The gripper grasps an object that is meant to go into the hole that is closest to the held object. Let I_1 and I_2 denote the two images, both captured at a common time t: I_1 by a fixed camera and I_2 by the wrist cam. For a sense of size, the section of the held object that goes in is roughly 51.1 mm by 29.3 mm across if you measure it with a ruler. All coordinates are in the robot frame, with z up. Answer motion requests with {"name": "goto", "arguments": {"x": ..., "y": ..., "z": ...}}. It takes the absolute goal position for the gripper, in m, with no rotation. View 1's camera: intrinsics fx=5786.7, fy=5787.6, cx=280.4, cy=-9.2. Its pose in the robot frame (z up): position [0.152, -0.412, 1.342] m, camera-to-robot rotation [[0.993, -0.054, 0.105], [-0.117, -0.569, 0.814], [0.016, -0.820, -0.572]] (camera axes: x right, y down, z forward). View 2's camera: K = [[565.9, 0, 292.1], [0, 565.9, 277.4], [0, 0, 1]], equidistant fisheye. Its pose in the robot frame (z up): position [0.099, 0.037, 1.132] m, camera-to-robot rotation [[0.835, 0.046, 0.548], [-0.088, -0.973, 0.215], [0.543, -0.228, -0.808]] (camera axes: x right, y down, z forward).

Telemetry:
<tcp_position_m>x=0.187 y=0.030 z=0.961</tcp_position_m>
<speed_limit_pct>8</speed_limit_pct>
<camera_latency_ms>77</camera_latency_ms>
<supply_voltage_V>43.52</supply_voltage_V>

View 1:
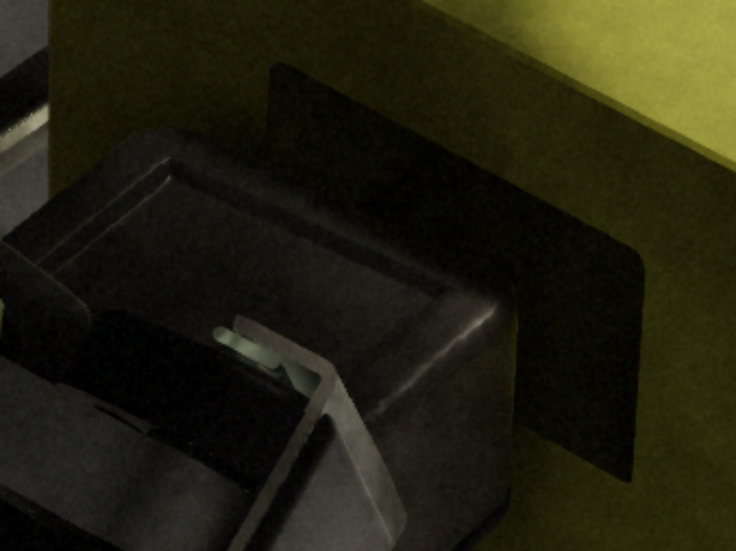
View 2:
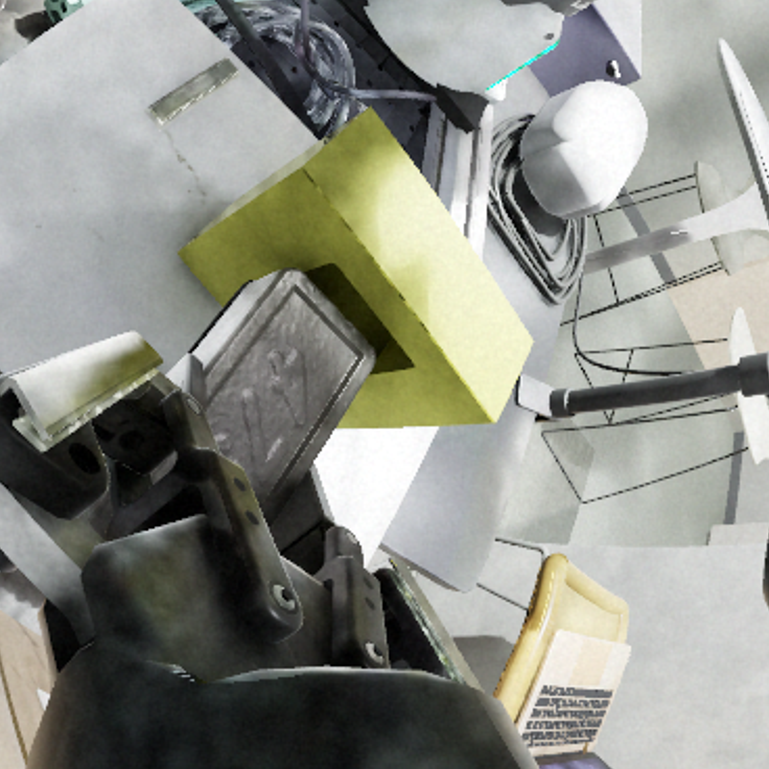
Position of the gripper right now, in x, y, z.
x=0.187 y=0.030 z=0.961
